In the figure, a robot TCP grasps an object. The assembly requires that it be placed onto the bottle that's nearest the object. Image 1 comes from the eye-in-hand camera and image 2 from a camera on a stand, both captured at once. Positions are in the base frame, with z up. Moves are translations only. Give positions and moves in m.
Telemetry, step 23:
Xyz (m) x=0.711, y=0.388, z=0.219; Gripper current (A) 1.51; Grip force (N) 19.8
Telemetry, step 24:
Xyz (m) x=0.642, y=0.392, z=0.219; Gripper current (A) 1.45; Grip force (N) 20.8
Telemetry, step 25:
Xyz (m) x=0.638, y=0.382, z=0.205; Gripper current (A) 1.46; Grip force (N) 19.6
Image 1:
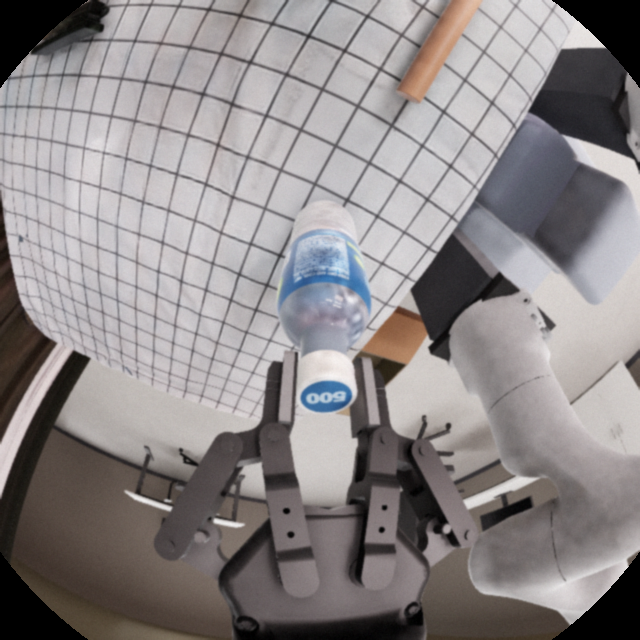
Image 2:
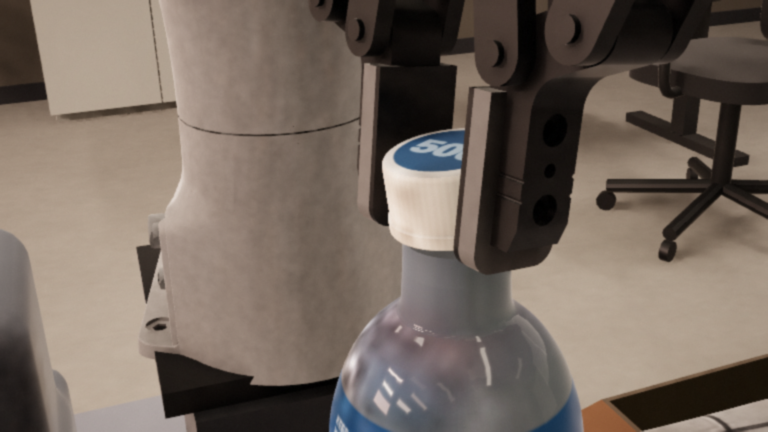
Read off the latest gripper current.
1.46 A
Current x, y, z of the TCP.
x=0.638, y=0.382, z=0.205
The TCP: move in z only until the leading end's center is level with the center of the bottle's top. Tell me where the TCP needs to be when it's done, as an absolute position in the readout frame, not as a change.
x=0.638, y=0.382, z=0.201
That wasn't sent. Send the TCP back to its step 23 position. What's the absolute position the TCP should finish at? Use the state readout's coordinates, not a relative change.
x=0.711, y=0.388, z=0.219
